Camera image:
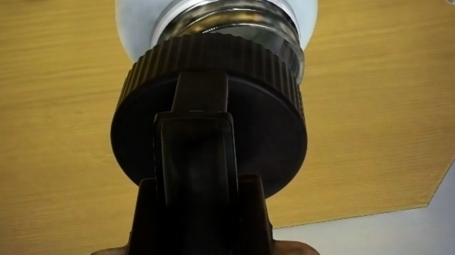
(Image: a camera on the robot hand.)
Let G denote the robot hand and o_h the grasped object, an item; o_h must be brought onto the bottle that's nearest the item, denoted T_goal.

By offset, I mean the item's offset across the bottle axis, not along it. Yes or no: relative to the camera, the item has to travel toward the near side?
No
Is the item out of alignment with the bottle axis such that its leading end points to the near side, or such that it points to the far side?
Far side
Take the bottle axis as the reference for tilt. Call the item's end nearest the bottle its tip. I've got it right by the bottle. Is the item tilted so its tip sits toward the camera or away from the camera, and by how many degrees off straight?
Tip away from the camera, 9°
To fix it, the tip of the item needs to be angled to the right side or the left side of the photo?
It needs to be angled to the left side.
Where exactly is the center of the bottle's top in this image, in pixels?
[233, 81]
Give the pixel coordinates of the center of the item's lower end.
[211, 107]
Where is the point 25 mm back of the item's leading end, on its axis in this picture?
[208, 155]
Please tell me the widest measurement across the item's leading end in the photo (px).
180
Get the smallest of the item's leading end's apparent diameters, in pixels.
137
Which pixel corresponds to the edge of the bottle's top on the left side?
[161, 95]
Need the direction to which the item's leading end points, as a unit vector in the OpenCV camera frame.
[0.02, -0.66, 0.75]
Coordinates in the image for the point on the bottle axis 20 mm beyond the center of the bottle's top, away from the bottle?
[241, 118]
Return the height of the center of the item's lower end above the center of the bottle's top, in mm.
13.7
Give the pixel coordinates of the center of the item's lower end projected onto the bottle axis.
[239, 106]
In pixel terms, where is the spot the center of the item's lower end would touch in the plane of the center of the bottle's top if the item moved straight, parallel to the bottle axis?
[207, 82]
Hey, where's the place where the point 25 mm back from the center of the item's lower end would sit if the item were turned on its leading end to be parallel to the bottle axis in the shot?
[221, 161]
